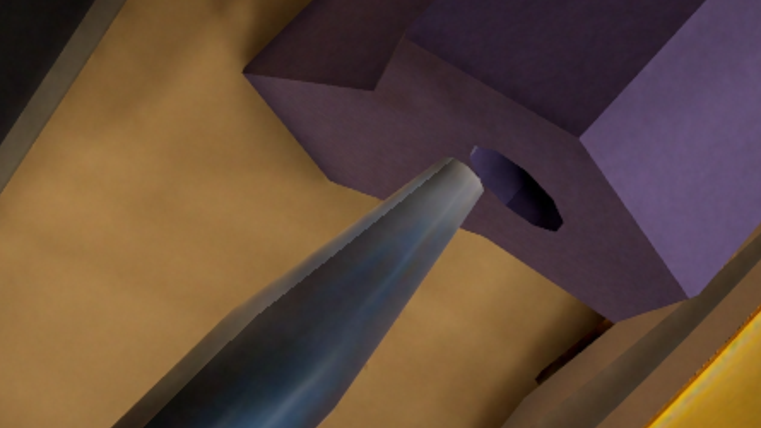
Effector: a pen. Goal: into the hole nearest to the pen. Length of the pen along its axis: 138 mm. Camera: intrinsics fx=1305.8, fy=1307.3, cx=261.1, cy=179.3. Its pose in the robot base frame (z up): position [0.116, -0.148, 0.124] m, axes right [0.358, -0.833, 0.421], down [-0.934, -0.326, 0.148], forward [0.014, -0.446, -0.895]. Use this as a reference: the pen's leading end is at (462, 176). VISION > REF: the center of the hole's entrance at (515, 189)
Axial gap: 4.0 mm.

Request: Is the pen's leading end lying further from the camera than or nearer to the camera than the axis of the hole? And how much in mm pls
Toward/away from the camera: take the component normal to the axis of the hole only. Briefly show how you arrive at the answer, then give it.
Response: Leading end at (462, 176), hole at (515, 189)
Gap along the axis ≈ 4.0 mm
Pushed straight in, it lands at (497, 138)
Its miss has a component of 26.2 px nearer to the camera
Scale that way ≈ 4.49 px/mm
Offset = 26.2 / 4.49 = 5.8 mm
Final answer: Nearer, 5.8 mm
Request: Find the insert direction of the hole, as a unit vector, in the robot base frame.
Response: [0.90, -0.44, 0.00]
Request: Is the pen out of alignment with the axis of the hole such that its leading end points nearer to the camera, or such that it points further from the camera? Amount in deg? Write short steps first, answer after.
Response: If it were straight, the pen would be seen about 72° from end-on
It's seen about 65° from end-on
Its back end leans 72 - 65 = 7° nearer to the camera, so its leading end points further from the camera
Final answer: Further, 7 degrees
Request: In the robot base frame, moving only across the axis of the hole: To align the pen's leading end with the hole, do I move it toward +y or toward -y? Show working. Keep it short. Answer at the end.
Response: Move to the right ≈ 3.6 mm, along [-0.37, -0.77, 0.52]
Move further from the camera ≈ 5.8 mm, along [-0.23, -0.47, -0.85]
y: 3.6 × -0.77 + 5.8 × -0.47 = -5.5 mm
Final answer: -y
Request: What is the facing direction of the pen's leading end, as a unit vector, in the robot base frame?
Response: [0.87, -0.49, -0.10]
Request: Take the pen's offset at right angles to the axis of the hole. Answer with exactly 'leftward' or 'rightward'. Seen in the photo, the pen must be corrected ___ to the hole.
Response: rightward
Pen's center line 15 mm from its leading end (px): (328, 319)
